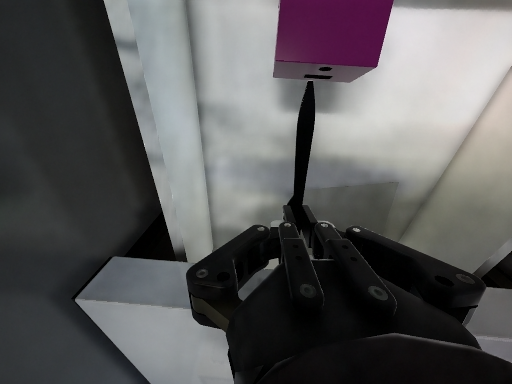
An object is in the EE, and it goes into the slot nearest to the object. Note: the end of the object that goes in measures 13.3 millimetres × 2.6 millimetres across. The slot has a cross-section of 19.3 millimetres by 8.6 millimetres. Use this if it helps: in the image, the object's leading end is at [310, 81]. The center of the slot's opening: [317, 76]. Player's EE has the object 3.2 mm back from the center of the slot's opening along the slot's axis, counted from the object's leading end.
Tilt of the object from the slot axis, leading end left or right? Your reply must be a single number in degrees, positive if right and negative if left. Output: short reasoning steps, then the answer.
Leading end at [310, 81]
50 mm back along its center line: [303, 151]
If it were straight, that would be at [300, 151]
The difference has a component of 3.4 px right
At about 1.25 px/mm, that's 3.4 / 1.25 = 2.7 mm
Its tail end leans asin(2.7 / 50) = 3° that way, so its leading end points left
Final answer: -3
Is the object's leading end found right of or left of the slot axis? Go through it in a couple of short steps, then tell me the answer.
Leading end at [310, 81], slot at [317, 76]
Gap along the axis ≈ 3.2 mm
Pushed straight in, it lands at [311, 76]
Its miss has a component of 6.7 px left
Scale that way ≈ 1.44 px/mm
Offset = 6.7 / 1.44 = 4.7 mm
Final answer: left
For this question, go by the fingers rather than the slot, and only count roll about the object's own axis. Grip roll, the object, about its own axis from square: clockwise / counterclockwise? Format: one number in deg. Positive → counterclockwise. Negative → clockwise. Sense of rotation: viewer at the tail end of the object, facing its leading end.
-1
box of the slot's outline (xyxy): [303, 74, 332, 79]
